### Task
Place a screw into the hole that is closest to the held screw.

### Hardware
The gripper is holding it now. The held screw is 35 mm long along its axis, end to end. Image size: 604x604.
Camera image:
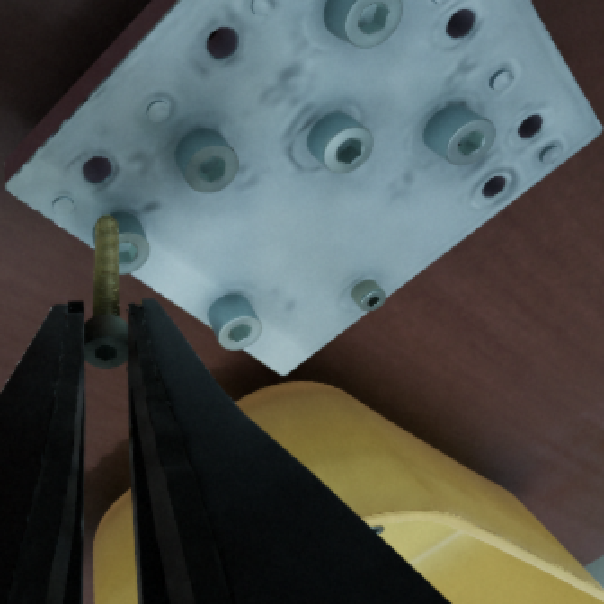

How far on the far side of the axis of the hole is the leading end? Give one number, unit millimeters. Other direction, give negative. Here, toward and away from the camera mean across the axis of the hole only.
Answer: 6.9
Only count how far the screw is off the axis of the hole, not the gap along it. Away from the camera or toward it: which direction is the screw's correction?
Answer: Toward the camera.
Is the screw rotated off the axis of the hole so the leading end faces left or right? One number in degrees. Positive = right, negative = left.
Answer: 11
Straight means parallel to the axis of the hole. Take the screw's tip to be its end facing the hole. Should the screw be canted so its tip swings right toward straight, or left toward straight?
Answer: Left
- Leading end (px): (107, 220)
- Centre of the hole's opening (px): (97, 169)
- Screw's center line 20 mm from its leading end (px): (106, 287)
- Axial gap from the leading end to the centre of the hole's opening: 10.4 mm
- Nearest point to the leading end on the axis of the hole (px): (105, 194)
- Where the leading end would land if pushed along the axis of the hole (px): (99, 195)
